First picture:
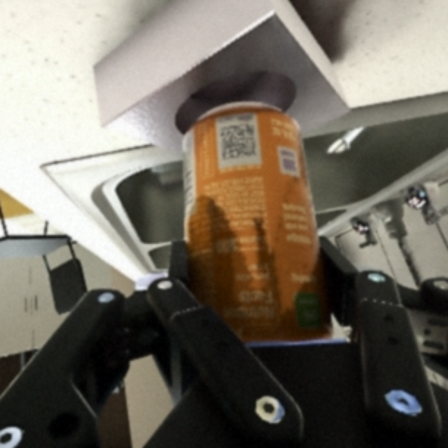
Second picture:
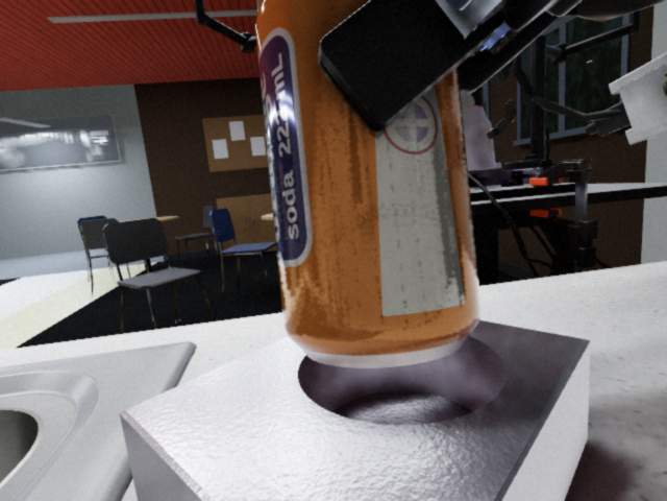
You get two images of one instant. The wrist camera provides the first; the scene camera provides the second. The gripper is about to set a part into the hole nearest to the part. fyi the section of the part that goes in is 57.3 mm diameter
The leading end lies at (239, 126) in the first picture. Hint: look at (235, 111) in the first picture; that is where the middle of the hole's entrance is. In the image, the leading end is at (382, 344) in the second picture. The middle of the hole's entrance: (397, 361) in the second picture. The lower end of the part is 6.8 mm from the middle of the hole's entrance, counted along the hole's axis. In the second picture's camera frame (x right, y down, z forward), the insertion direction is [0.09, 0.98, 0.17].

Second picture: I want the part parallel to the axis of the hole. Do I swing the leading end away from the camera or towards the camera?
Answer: away
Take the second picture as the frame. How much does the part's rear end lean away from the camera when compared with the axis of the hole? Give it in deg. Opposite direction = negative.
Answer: 10.0
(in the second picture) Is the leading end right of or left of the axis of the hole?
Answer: left
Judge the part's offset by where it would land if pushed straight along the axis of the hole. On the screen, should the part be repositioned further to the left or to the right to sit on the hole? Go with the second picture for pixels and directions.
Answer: It should be repositioned further to the right.
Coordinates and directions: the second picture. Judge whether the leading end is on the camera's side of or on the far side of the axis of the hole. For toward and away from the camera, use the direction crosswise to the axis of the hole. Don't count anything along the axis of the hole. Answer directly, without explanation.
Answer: camera's side
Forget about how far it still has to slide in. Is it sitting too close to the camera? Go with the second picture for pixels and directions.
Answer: Yes
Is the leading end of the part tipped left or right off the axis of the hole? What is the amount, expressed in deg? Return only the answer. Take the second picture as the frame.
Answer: right, 1.8°
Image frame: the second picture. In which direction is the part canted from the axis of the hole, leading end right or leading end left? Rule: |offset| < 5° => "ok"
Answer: ok
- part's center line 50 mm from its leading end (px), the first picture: (248, 225)
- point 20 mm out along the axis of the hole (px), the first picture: (245, 146)
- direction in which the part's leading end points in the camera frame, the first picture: [-0.03, -0.93, 0.37]
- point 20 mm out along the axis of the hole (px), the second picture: (392, 299)
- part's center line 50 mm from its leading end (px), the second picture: (365, 178)
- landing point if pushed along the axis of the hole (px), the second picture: (384, 365)
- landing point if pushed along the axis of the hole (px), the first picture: (236, 115)
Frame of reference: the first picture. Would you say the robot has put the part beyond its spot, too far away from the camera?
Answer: Yes
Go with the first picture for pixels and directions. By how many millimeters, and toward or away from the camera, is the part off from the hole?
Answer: 4.5 mm away from the camera.
